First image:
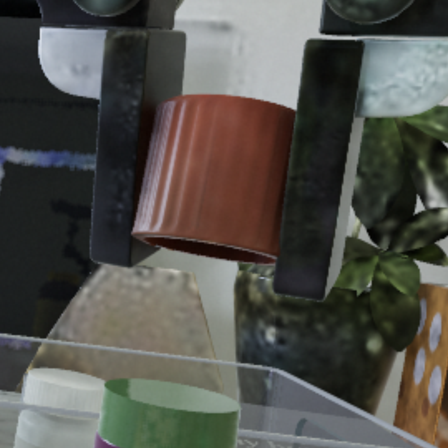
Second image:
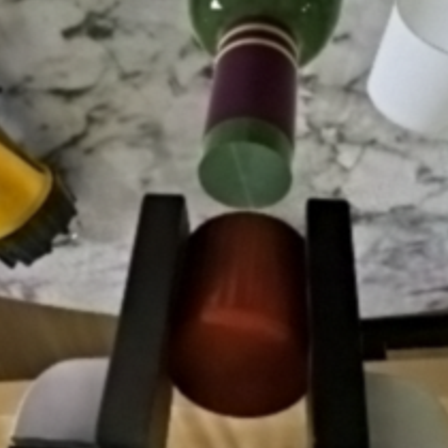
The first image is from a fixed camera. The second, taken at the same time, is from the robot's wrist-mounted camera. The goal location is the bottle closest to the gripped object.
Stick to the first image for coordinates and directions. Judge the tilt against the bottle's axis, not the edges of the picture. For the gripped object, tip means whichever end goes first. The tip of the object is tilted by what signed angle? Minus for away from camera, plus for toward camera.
+8°
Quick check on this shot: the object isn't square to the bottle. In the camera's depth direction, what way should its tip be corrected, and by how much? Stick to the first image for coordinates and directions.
Away from the camera, 8°
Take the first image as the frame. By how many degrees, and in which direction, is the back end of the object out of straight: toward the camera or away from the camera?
8°, away from the camera
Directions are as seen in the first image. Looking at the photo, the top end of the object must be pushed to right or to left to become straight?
left
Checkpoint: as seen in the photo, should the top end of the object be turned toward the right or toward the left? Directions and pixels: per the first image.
left
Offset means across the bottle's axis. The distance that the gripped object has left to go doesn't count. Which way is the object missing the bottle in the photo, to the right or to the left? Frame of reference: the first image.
It's missing it to the right.
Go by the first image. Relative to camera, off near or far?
Far
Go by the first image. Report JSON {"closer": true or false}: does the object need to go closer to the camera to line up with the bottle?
{"closer": true}
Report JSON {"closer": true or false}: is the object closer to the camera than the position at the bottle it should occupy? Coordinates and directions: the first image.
{"closer": false}
